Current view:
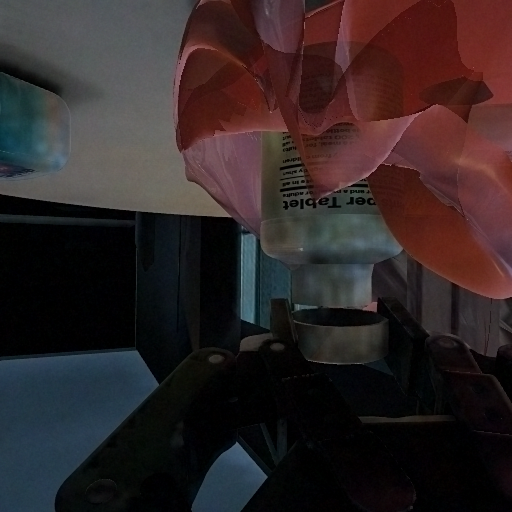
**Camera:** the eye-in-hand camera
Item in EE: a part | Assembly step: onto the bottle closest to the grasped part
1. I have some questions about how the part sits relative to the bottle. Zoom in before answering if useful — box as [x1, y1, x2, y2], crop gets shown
[220, 240, 400, 420]
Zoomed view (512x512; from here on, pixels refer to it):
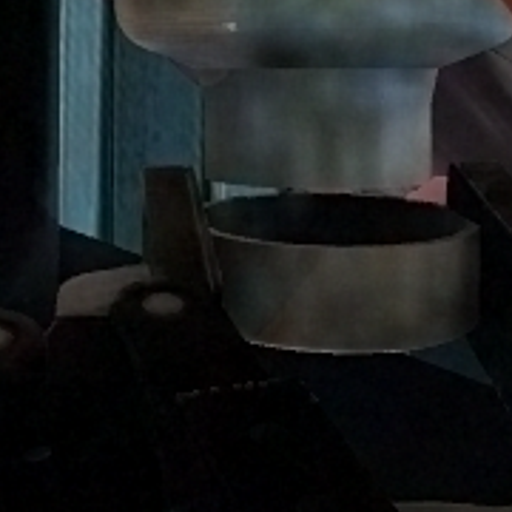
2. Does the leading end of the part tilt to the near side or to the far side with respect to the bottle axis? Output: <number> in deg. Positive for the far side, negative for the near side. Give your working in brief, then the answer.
Leading end at (329, 216)
10 mm back along its center line: (329, 289)
If it were straight, that would be at (329, 290)
The difference has a component of 1.0 px to the far side
At about 1.38 px/mm, that's 1.0 / 1.38 = 0.7 mm
Its back end leans asin(0.7 / 10) = 4° that way, so its leading end points to the near side
Answer: -4
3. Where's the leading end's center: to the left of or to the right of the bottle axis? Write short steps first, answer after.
Leading end at (329, 216), bottle at (316, 178)
Gap along the axis ≈ 5.0 mm
Pushed straight on, it lands at (328, 180)
Its miss has a component of 12.8 px right
Scale that way ≈ 7.4 px/mm
Offset = 12.8 / 7.4 = 1.7 mm
Answer: right
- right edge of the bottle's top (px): (432, 179)
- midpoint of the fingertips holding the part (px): (315, 226)
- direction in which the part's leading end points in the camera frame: [-0.01, -1.00, -0.05]
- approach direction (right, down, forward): [0.00, -1.00, 0.02]
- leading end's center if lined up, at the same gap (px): (316, 214)
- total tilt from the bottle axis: 4°
